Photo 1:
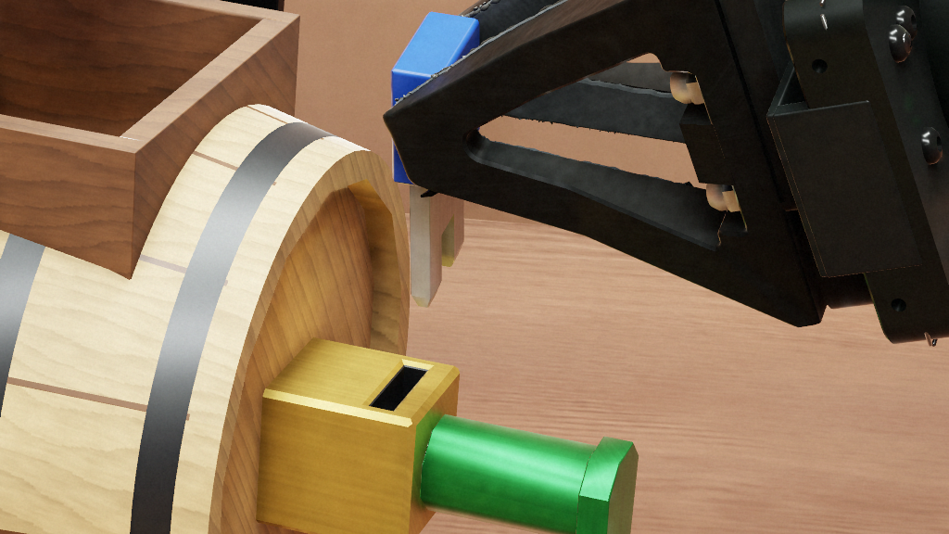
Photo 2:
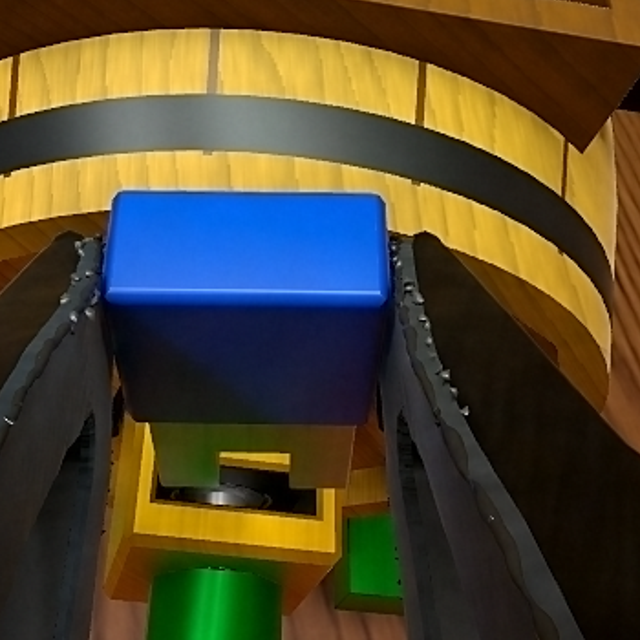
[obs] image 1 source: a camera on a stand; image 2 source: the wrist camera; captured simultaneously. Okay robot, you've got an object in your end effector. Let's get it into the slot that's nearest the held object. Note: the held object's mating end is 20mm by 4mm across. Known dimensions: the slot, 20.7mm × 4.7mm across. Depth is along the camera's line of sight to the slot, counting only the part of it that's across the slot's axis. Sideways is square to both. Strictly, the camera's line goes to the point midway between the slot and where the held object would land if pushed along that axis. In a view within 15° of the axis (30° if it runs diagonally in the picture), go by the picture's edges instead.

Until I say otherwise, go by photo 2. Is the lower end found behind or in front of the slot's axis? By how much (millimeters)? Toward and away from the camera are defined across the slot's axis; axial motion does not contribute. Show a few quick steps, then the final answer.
Photo 2: lower end at (254, 478), slot at (238, 485)
Photo 1: lower end at (437, 281), slot at (398, 384)
Let g be the gap along the axis, d the offset away from photo 2's camera, and s the offset to the right in photo 2
s ≈ 1.3 mm
In photo 2 it looks 1.5 mm out along the axis: 0.35 g + 0.94 d - 0.01 s = 1.5
In photo 1 it looks 19.5 mm out along the axis: 0.91 g + 0.3 d + 0.3 s = 19.5
Solving: g = 23.3 mm, d = -7.1 mm
So: 7.1 mm in front
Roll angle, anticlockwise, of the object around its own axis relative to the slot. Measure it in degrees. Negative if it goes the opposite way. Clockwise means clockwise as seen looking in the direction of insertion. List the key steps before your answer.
Across its lower end, its midline runs from (168, 477) to (341, 479)
Matched to the slot, that would run from (168, 475) to (341, 481)
So it's rolled about 1° anticlockwise
So: +1
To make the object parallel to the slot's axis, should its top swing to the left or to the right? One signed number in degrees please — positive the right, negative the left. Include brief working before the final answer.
Lower end at (254, 478)
50 mm back along its center line: (247, 246)
If it were straight, that would be at (378, 263)
The difference has a component of 121.8 px to the left
At about 13.03 px/mm, that's 121.8 / 13.03 = 9.3 mm
Its top leans asin(9.3 / 50) = 11° that way, so its lower end points to the right
So: +11
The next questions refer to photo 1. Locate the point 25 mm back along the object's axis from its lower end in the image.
(436, 166)
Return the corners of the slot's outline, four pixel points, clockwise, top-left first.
(403, 360), (430, 366), (393, 409), (365, 404)
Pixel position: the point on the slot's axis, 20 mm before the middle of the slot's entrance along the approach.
(405, 287)
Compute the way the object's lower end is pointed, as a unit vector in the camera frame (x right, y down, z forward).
[0.00, 0.83, 0.56]
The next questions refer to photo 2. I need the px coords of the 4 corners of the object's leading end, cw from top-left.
(169, 462), (341, 465), (341, 494), (167, 491)
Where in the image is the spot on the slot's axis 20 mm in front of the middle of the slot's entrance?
(269, 428)
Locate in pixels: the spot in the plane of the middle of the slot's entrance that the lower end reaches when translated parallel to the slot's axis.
(218, 541)
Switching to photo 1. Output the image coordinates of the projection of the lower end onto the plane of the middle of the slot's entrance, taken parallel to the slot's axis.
(429, 396)
